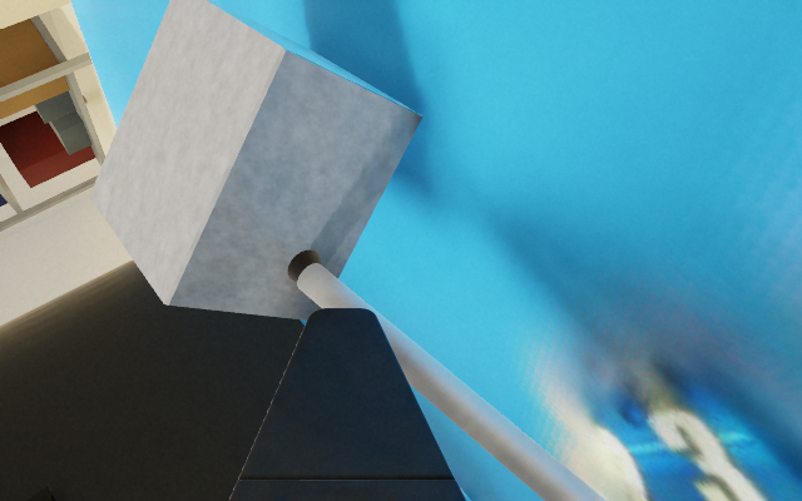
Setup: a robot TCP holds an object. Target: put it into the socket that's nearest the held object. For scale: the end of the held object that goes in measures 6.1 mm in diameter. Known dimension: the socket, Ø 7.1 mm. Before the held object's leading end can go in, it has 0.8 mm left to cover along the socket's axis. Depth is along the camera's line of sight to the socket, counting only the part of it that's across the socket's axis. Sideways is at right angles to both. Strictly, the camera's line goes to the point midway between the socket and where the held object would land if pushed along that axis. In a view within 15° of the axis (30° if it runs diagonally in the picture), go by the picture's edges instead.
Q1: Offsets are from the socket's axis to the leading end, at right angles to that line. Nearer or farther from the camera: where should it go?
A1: nearer

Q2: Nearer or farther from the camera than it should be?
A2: farther

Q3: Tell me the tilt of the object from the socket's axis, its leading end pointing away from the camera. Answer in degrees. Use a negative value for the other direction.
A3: -13

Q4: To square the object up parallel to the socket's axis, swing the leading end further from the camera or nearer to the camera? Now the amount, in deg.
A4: further, 13 deg
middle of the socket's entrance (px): (304, 266)
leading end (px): (308, 275)
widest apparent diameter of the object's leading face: 32 px
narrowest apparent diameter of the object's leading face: 16 px
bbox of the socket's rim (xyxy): [287, 249, 320, 281]
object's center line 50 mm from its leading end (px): (518, 453)
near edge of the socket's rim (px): (294, 256)
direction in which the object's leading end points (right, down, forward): [-0.72, -0.55, 0.43]
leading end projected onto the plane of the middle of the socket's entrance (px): (306, 273)
